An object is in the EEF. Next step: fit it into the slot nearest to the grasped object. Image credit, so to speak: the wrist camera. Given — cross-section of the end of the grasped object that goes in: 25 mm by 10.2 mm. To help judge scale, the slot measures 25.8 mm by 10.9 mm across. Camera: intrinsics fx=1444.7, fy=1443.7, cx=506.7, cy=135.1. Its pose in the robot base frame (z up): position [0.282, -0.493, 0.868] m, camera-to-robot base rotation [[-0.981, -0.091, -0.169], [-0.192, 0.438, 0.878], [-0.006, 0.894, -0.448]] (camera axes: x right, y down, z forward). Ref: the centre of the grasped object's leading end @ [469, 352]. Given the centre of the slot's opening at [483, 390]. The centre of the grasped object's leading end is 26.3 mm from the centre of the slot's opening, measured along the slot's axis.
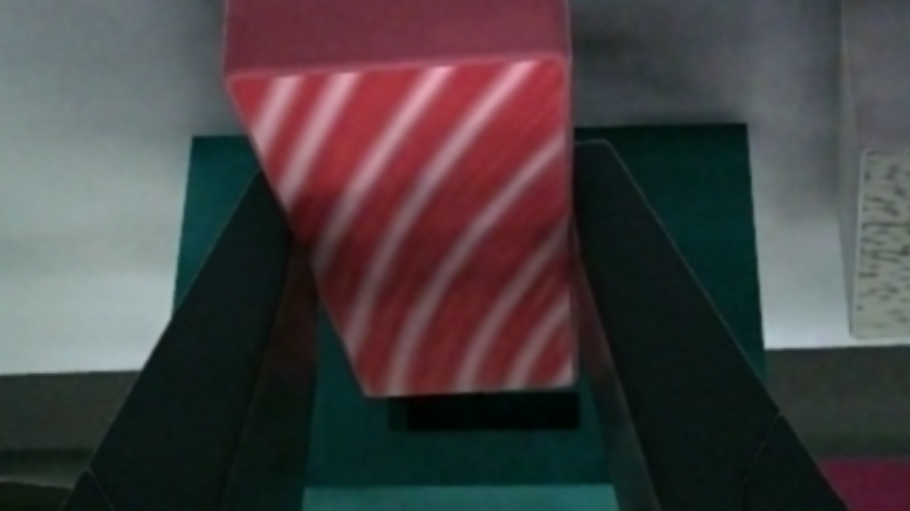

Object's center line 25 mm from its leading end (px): [451, 271]
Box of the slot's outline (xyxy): [387, 350, 580, 431]
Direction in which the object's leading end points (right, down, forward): [0.05, 0.47, 0.88]
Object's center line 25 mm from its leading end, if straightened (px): [448, 275]
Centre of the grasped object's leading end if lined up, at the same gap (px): [466, 326]
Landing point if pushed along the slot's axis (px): [487, 413]

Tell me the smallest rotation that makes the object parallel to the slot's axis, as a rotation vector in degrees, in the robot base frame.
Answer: [-1, 0, 1]

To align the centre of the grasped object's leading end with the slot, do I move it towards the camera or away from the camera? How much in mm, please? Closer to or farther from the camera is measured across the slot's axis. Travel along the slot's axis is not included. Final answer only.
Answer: 3.2 mm away

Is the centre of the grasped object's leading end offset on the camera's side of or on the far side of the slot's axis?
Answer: Camera's side

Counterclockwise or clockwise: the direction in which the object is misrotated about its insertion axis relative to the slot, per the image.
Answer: counterclockwise

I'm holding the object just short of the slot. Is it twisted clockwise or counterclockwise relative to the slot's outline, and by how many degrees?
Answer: Counterclockwise, 2.9 degrees.

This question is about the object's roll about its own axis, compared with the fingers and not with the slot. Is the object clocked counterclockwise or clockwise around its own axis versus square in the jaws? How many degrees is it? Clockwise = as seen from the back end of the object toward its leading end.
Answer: 1.3° clockwise

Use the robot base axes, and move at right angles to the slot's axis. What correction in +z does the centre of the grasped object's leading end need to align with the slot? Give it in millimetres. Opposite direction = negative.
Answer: -3.1

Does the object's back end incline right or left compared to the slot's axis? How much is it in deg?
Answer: 1.2° right

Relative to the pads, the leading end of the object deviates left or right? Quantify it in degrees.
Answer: 0.6° right

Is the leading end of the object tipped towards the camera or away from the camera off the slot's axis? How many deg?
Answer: 0.9° towards
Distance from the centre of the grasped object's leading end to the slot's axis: 3.2 mm
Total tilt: 1.5°
